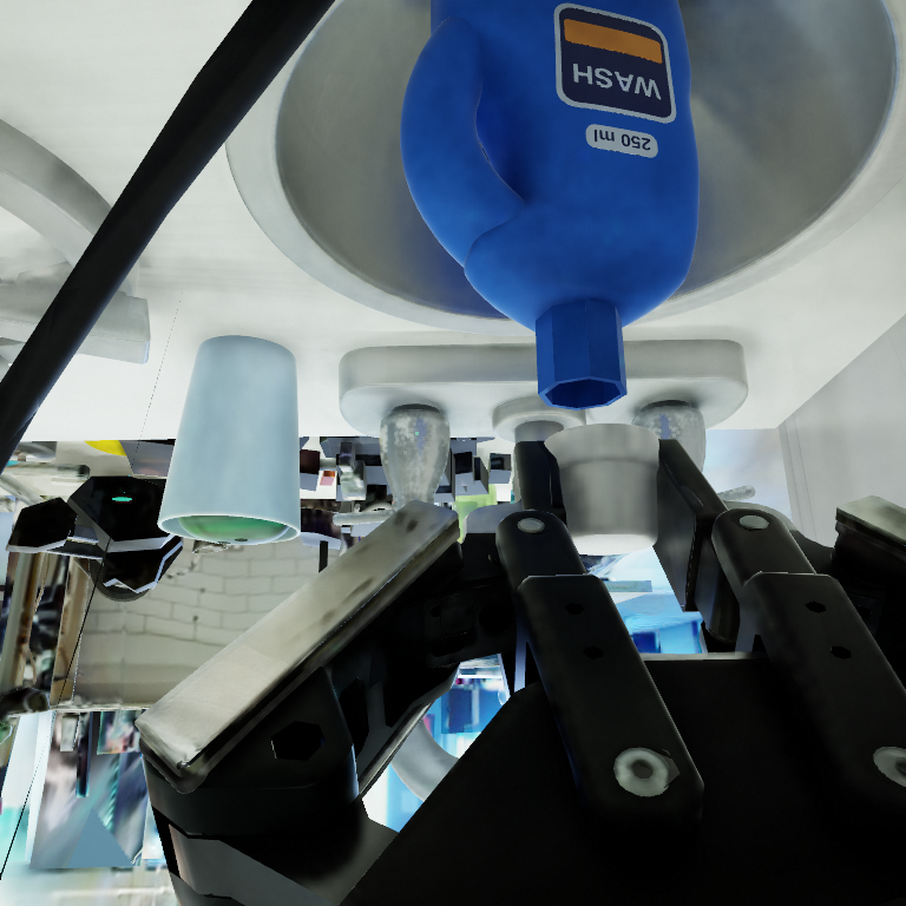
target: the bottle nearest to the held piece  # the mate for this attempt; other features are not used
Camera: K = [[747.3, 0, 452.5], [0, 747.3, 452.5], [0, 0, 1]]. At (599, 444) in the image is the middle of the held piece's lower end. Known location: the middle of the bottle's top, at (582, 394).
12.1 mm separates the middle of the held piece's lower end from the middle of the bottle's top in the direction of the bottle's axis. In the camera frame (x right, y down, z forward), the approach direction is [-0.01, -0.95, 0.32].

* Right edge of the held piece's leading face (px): (658, 440)
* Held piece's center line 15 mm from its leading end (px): (603, 509)
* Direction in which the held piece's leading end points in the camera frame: [0.00, -0.94, 0.34]
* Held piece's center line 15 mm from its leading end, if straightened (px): (604, 509)
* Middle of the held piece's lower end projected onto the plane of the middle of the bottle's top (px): (595, 393)
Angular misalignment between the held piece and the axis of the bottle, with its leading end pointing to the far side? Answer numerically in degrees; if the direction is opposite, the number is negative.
2
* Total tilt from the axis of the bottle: 2 deg
